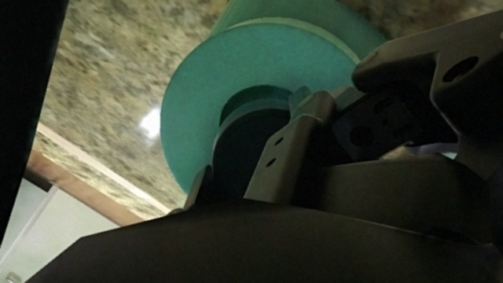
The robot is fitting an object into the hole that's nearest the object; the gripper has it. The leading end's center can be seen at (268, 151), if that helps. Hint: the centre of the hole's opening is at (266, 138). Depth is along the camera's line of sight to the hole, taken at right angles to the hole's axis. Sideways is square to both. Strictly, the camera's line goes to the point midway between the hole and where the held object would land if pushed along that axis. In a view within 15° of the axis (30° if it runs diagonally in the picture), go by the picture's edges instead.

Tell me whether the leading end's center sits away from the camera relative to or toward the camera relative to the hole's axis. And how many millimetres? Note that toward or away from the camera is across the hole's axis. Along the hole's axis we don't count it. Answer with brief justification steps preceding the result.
Leading end at (268, 151), hole at (266, 138)
Gap along the axis ≈ 8.3 mm
Pushed straight in, it lands at (271, 144)
Its miss has a component of 3.0 px away from the camera
Scale that way ≈ 2.43 px/mm
Offset = 3.0 / 2.43 = 1.2 mm
Answer: away, 1.2 mm

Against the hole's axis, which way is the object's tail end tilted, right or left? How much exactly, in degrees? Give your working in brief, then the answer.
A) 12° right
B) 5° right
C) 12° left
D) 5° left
Leading end at (268, 151)
10 mm back along its center line: (270, 162)
If it were straight, that would be at (264, 161)
The difference has a component of 5.6 px right
At about 2.87 px/mm, that's 5.6 / 2.87 = 2.0 mm
Its tail end leans asin(2.0 / 10) = 12° that way, so its leading end points left
Answer: A

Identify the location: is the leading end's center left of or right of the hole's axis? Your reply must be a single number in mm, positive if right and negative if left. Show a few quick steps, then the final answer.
Leading end at (268, 151), hole at (266, 138)
Gap along the axis ≈ 8.3 mm
Pushed straight in, it lands at (271, 144)
Its miss has a component of 6.9 px right
Scale that way ≈ 2.61 px/mm
Offset = 6.9 / 2.61 = 2.6 mm
Answer: +2.6
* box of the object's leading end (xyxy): [213, 98, 323, 200]
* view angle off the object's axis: 22°
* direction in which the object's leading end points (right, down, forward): [-0.02, -0.35, 0.94]
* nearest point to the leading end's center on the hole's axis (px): (263, 145)
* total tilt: 12°
